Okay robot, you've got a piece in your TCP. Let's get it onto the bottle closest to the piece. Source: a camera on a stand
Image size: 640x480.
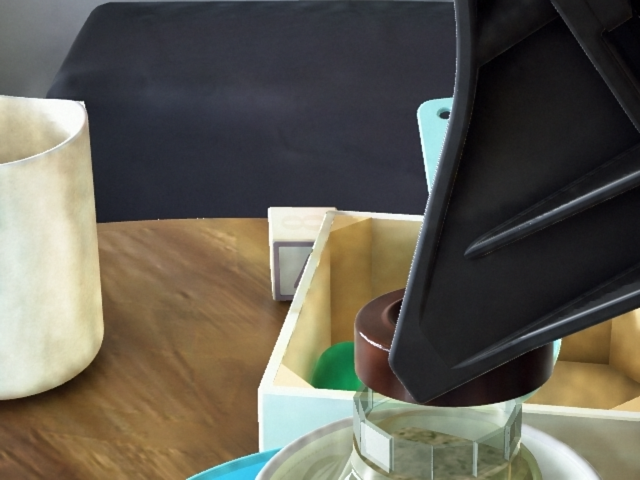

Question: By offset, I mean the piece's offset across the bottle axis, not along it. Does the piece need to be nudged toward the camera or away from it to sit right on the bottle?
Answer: Away from it
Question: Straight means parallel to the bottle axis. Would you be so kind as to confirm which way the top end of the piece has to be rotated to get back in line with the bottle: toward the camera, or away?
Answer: Toward
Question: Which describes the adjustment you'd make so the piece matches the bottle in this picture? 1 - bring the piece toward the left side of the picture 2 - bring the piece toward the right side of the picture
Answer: 1
